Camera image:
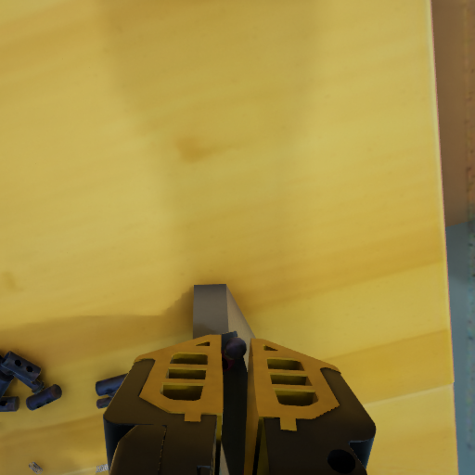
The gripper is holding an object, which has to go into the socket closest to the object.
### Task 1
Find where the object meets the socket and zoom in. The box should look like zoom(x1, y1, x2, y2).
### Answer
zoom(210, 290, 310, 390)
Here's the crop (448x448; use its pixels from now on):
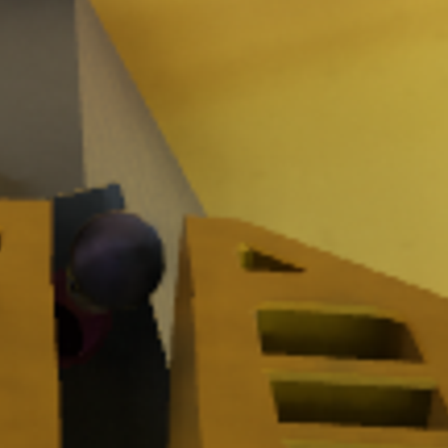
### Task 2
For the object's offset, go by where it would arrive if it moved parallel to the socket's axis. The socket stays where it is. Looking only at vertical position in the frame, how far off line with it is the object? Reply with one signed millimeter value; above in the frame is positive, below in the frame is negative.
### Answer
+3 mm
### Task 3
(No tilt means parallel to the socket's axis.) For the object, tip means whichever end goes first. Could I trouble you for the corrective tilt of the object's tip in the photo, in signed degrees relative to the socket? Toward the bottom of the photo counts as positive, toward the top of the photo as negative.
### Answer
+5.1°
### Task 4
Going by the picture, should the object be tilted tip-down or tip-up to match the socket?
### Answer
tip-down
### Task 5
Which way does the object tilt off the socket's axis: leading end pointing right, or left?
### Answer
Right
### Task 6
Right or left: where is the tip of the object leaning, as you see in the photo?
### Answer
right
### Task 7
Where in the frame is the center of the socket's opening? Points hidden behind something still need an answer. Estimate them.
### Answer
(64, 318)
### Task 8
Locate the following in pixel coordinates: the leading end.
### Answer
(96, 281)
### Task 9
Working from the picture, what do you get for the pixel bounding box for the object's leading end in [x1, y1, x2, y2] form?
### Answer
[65, 248, 126, 313]
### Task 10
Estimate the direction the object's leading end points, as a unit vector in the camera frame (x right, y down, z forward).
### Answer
[-0.11, 0.32, 0.94]
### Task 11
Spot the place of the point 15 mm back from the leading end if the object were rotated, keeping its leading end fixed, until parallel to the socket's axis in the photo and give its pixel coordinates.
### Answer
(127, 244)
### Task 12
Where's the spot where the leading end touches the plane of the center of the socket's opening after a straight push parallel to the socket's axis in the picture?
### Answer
(92, 286)
